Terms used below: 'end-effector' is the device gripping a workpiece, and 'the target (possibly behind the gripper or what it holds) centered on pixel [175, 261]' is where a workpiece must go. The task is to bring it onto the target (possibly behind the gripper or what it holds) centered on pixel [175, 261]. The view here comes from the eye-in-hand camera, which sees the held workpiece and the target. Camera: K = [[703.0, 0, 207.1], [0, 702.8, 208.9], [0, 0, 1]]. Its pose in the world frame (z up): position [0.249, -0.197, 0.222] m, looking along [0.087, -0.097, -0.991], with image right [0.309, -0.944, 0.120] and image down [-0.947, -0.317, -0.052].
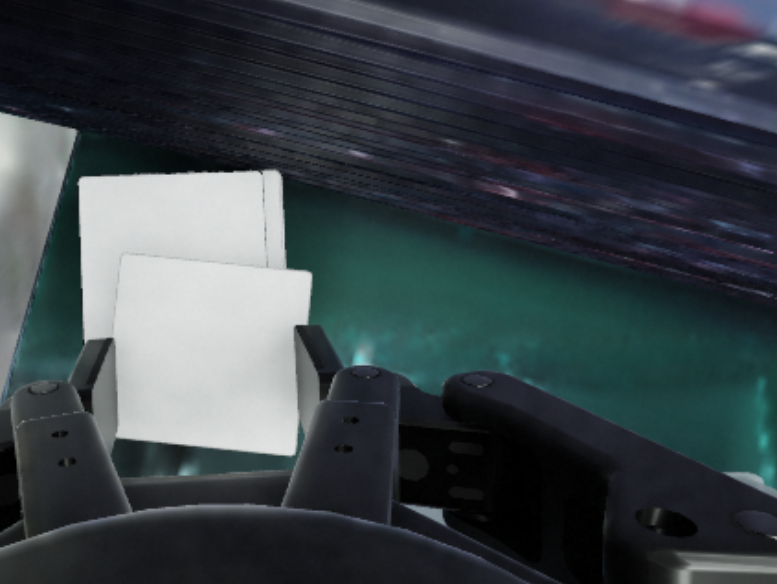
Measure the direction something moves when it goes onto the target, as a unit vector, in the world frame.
[0.00, 0.00, -1.00]

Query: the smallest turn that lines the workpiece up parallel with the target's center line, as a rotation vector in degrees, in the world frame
[7, 2, 0]

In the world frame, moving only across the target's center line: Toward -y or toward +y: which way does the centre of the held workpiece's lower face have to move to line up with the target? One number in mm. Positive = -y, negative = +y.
-14.4

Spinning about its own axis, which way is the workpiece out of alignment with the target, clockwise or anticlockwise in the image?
It's out clockwise.

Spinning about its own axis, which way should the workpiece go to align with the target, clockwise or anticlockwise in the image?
It should go anticlockwise.

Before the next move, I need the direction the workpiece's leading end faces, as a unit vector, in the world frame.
[0.04, -0.12, -0.99]

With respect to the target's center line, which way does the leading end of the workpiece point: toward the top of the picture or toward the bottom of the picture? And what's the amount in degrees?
Unclear from this view: probably between 19° up and 11° down. I'd look again from closer, or from another side.

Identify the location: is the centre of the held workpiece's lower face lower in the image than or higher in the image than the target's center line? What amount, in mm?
22.5 mm lower

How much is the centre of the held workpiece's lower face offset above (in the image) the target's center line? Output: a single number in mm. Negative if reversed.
-22.5

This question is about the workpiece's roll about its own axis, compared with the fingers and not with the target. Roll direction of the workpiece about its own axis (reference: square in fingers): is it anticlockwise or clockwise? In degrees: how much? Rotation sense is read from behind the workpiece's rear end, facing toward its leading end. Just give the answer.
9° clockwise
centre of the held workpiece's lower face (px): (207, 352)
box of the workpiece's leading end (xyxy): [101, 252, 311, 454]
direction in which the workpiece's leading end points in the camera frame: [0.00, 0.05, 1.00]
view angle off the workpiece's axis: 9°

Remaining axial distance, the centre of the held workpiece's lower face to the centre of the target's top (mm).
Hard to tell from nearly end-on: roughly 0 to 14 mm. A look from the side would help.
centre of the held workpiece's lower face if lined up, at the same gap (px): (176, 261)
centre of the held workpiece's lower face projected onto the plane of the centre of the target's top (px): (205, 349)
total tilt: 7°
